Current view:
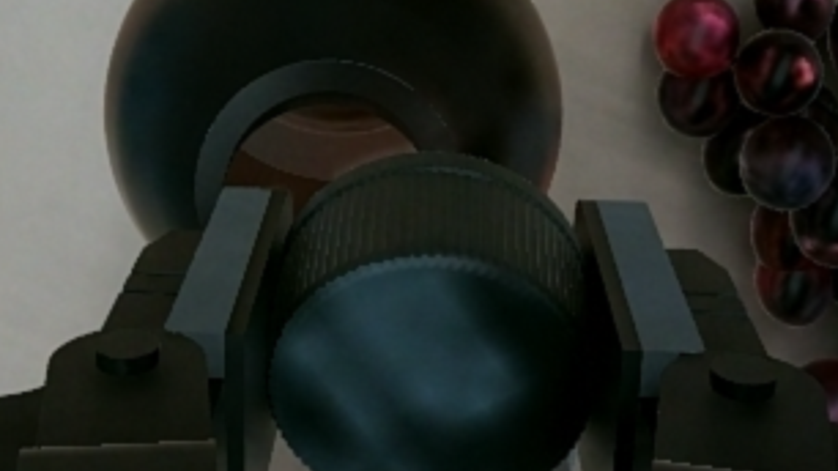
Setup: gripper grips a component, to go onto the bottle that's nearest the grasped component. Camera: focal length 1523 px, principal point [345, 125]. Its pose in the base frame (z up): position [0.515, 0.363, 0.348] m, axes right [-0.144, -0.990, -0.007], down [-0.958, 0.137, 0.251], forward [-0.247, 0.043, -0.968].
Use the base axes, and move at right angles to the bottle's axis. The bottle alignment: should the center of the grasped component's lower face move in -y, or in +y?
+y

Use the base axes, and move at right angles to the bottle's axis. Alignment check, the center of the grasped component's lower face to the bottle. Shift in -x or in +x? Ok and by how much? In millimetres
1.8 mm +x

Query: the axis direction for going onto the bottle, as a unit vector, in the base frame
[0.00, 0.00, -1.00]

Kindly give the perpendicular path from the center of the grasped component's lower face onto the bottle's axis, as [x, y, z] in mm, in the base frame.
[1.8, 10.6, 0.0]

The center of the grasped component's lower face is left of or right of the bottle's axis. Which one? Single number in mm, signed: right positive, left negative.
10.8

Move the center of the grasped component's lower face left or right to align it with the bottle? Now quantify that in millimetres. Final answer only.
10.8 mm left

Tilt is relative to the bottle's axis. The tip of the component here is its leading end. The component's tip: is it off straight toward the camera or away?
Toward, by 13°.

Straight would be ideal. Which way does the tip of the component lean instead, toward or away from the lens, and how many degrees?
Toward the lens, 13°

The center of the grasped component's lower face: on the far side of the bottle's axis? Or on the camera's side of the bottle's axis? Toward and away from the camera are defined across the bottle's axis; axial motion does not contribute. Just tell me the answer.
Far side

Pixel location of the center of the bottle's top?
[328, 192]

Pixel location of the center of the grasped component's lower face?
[431, 285]

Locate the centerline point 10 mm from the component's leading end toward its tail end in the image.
[429, 344]

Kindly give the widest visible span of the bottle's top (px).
269

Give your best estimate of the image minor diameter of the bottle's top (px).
254

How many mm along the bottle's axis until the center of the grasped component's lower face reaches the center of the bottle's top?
30.9 mm

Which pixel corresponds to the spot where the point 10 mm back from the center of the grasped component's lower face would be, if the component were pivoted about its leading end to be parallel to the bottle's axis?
[436, 323]

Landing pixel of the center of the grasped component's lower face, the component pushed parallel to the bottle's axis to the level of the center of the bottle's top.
[418, 194]
